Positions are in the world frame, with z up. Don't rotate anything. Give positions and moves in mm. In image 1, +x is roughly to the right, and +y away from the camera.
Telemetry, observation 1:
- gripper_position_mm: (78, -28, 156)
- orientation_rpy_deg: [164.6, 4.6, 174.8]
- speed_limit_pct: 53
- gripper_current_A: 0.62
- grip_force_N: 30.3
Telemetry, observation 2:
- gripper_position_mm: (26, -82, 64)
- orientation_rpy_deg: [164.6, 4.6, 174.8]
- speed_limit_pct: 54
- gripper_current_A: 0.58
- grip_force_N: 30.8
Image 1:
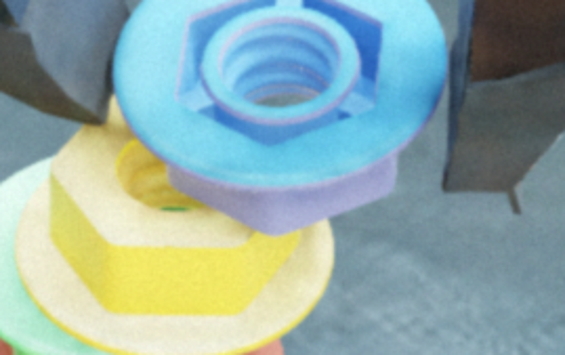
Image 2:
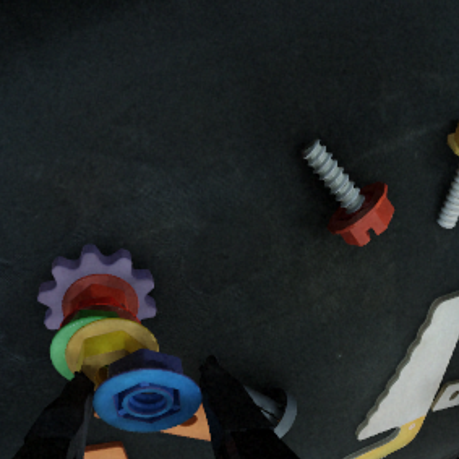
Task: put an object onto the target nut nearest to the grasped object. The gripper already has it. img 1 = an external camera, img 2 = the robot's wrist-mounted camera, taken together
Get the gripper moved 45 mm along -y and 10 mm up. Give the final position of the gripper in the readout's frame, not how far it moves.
(26, -127, 74)

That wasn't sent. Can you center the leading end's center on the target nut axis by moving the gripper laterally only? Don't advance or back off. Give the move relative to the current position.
(-11, -2, 0)

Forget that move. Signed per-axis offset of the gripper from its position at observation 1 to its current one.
(-52, -54, -92)
